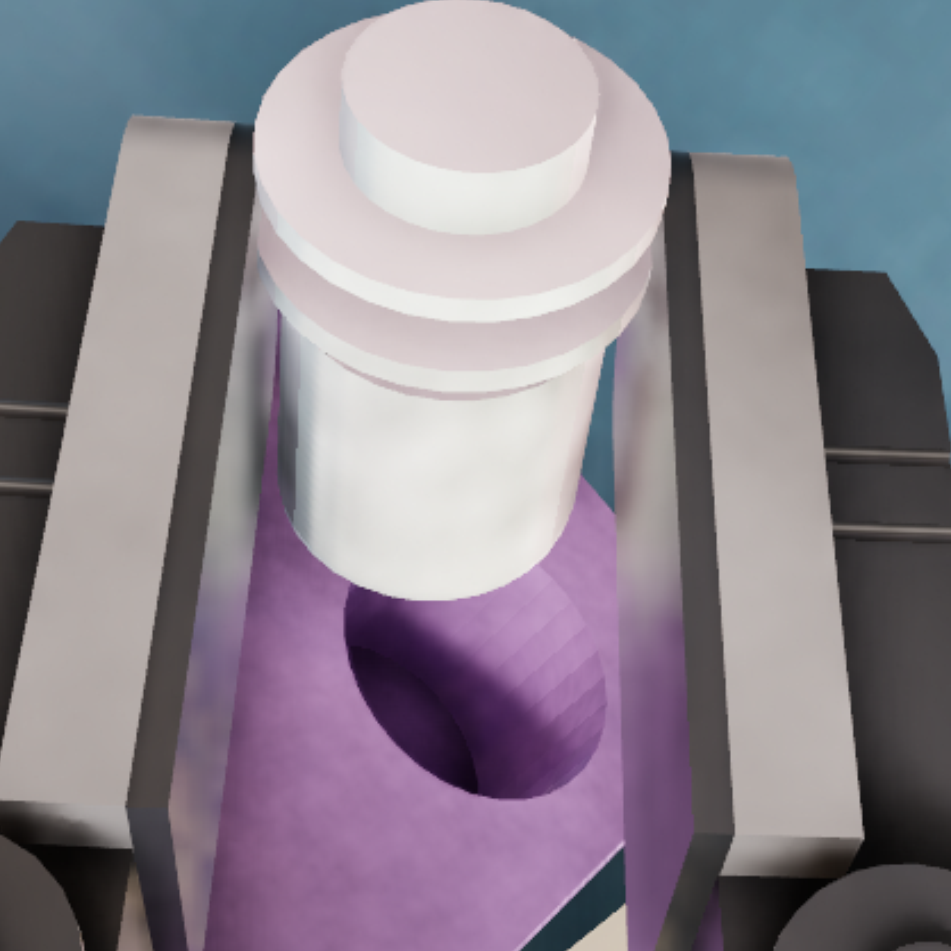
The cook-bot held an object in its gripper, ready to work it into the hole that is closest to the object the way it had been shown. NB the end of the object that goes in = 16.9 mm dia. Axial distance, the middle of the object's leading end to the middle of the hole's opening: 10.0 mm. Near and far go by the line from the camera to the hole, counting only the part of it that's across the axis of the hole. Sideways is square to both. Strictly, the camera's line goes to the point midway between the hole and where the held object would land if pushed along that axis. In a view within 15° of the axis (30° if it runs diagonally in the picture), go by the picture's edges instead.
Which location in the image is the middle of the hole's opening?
(478, 657)

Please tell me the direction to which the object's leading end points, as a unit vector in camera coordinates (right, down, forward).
[-0.11, 0.69, 0.72]

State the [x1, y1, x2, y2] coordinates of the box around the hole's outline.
[344, 525, 606, 799]

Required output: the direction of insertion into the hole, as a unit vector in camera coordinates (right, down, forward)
[-0.52, 0.59, 0.62]

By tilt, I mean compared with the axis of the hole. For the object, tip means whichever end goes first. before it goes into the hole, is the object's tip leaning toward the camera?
no

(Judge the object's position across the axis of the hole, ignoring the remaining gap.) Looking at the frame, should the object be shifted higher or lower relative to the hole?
Lower

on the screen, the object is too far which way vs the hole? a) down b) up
b

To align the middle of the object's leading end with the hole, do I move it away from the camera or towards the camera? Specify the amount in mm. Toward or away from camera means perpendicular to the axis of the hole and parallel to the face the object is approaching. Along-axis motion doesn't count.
away, 3 mm

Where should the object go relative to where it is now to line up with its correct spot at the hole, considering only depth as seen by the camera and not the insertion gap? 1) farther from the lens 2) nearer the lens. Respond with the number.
1

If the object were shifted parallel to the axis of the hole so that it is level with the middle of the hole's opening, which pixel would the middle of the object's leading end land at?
(345, 574)

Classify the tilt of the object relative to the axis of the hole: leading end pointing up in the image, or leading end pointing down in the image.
down

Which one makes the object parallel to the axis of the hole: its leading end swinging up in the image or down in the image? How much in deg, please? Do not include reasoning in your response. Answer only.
up, 21°

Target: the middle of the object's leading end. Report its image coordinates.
(425, 490)

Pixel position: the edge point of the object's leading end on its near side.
(338, 589)
